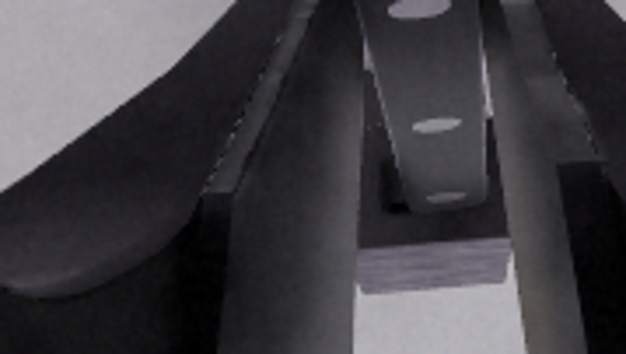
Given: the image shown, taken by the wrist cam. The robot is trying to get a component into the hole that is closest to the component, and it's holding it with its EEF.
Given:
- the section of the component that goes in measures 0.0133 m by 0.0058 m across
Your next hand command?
Roll the component 2° clockwise, as seen from its rear end. Move the component 3.2 mm left and 2.2 mm toward the top of the picture. Then slide it straight in.
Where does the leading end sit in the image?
[447, 194]
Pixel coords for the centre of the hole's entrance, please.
[428, 182]
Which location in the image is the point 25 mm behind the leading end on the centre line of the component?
[442, 161]
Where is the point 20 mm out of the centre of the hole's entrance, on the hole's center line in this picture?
[424, 156]
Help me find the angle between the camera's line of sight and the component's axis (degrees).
12
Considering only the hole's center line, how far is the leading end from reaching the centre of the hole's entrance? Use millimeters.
Unclear from nearly end-on: about 0 to 7 mm. A side view would help.
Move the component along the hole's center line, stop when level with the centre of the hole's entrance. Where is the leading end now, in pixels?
[447, 195]
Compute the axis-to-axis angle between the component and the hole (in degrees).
1
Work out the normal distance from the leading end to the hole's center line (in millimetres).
3.9
